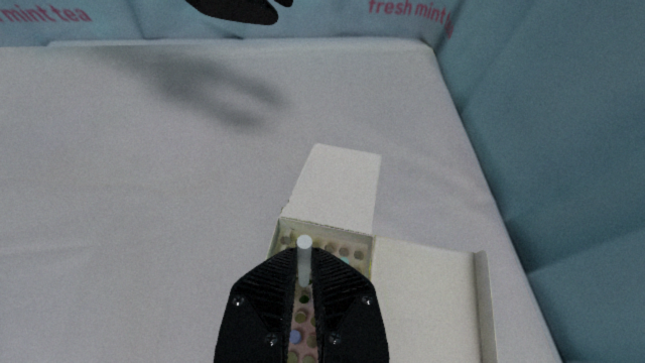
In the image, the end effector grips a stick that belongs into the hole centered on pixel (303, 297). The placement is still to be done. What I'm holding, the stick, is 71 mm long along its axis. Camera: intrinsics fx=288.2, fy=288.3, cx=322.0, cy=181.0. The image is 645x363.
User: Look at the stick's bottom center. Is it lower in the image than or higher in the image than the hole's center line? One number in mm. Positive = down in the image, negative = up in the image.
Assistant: -9.7
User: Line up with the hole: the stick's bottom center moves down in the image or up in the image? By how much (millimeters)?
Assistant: Down, 9.7 mm
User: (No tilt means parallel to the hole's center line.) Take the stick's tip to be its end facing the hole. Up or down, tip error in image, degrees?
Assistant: Down 6°
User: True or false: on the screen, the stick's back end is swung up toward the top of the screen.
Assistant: True
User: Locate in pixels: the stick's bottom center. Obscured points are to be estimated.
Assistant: (304, 282)
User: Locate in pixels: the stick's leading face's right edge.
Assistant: (309, 282)
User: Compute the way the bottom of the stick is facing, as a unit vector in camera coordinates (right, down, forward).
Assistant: [-0.06, 0.60, 0.80]
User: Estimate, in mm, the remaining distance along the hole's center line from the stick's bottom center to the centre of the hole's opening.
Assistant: Unclear when looking along the axis: roughly 0 to 15 mm. A side view would settle it.
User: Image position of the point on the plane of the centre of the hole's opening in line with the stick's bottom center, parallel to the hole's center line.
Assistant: (304, 284)
